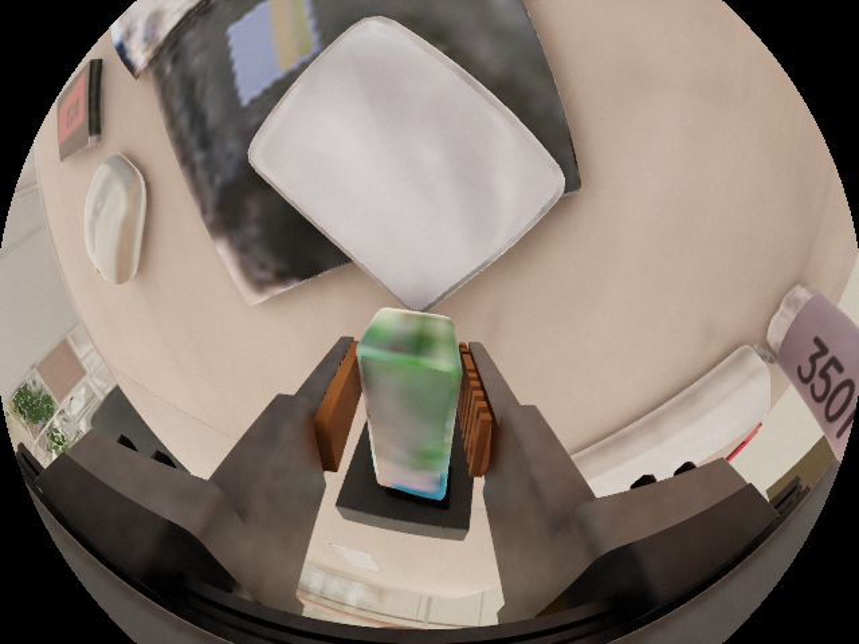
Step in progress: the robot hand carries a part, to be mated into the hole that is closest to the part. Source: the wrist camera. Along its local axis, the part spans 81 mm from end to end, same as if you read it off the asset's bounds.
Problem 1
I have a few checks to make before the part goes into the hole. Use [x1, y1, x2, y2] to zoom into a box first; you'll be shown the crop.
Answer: [320, 260, 650, 590]
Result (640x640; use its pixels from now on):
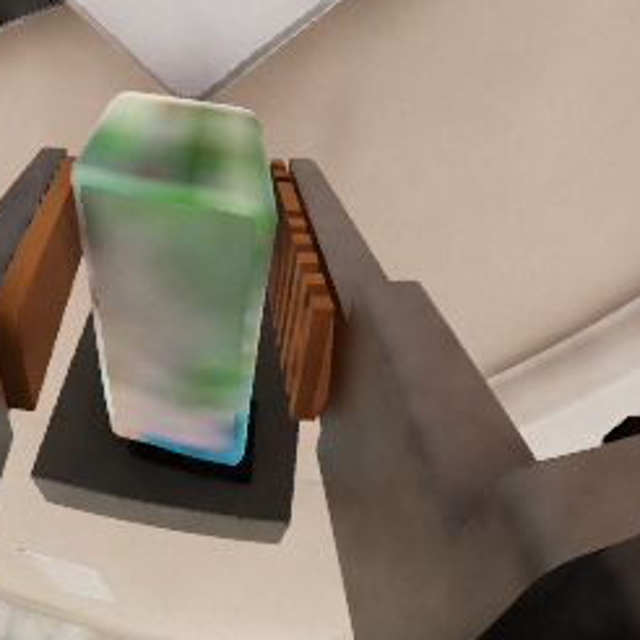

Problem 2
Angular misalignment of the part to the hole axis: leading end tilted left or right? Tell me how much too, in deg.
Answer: 0 deg

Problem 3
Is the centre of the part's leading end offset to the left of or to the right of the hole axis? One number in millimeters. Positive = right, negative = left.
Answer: -3.1

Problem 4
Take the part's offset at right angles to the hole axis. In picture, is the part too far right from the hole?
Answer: No

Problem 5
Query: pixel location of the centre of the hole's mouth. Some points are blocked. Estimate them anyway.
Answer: (196, 432)

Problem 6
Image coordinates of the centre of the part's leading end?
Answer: (183, 415)

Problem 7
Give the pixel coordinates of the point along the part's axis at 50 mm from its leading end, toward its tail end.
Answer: (179, 280)

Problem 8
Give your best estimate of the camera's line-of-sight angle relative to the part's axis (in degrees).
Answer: 27 deg

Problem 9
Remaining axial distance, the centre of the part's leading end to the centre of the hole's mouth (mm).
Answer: 10.9 mm

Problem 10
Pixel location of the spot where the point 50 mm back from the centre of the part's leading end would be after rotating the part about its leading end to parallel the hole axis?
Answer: (181, 286)

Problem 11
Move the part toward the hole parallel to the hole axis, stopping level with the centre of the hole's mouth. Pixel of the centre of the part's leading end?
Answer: (183, 433)
